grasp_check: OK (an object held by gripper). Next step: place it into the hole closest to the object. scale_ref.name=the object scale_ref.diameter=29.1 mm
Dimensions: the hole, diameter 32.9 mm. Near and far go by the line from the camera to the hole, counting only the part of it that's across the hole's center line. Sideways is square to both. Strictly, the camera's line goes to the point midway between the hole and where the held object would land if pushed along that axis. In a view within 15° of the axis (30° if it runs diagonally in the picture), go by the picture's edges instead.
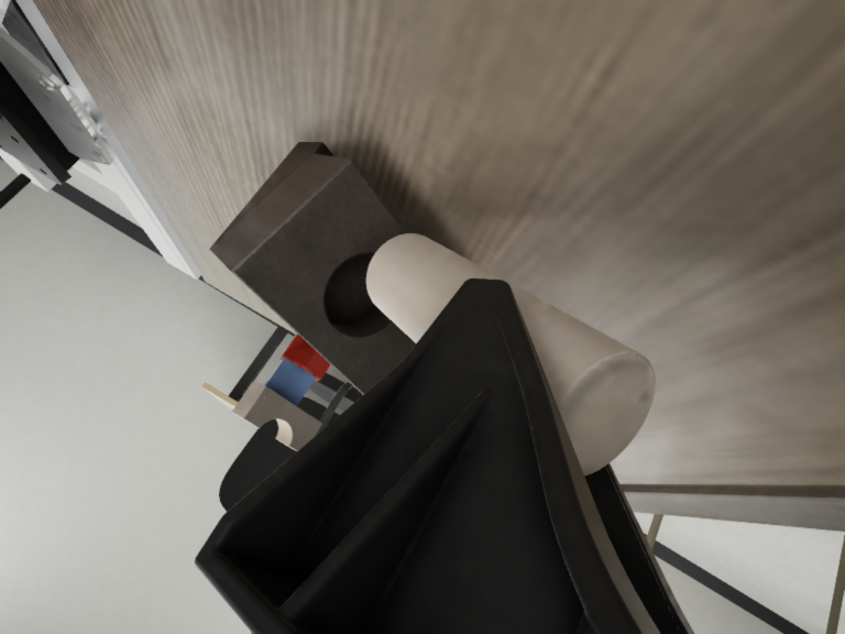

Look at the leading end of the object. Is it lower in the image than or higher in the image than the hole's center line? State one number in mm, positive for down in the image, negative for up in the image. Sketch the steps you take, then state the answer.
Leading end at (405, 275), hole at (365, 296)
Gap along the axis ≈ 19.7 mm
Pushed straight in, it lands at (378, 262)
Its miss has a component of 36.2 px up in the image
Scale that way ≈ 2.69 px/mm
Offset = 36.2 / 2.69 = 13.5 mm
Final answer: -13.5

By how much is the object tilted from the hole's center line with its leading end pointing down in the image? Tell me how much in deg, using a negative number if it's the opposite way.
-5

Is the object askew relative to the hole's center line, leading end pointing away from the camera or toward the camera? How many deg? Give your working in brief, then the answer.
If it were straight, the object would be seen about 34° from end-on
It's seen about 33° from end-on
Its rear end leans 34 - 33 = 1° toward the camera, so its leading end points away from the camera
Final answer: away, 1°
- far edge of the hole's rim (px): (397, 312)
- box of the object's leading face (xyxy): [365, 233, 442, 314]
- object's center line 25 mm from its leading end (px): (442, 301)
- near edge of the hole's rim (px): (329, 277)
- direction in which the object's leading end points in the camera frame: [-0.47, -0.38, 0.79]
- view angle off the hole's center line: 31°
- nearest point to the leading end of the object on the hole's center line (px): (390, 312)
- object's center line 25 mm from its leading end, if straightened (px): (448, 295)
